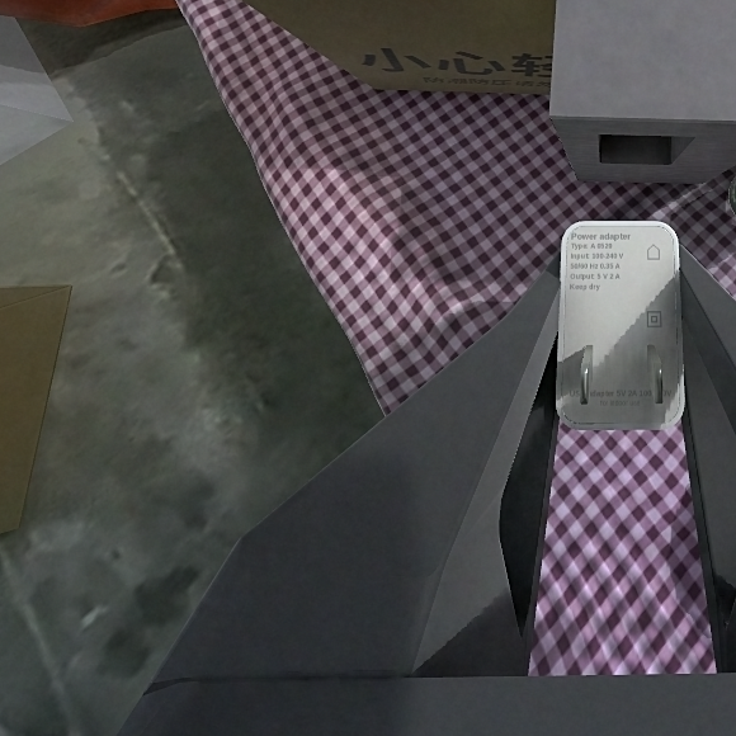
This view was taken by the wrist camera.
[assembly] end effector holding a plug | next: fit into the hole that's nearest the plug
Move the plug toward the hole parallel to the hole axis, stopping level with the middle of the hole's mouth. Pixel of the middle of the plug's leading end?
(620, 139)

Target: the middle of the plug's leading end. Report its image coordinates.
(618, 225)

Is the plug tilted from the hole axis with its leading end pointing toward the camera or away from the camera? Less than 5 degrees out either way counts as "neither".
neither

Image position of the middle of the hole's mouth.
(640, 152)

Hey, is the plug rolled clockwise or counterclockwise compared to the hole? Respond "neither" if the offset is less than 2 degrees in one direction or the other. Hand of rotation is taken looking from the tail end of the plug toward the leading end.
neither

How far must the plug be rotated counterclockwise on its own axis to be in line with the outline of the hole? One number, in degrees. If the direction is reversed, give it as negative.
-1

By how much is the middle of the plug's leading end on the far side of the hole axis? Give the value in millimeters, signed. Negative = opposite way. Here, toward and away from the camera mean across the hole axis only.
-17.7

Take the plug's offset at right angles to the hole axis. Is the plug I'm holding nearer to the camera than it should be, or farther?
It's nearer than it should be.

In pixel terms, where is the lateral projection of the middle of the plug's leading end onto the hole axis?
(640, 227)
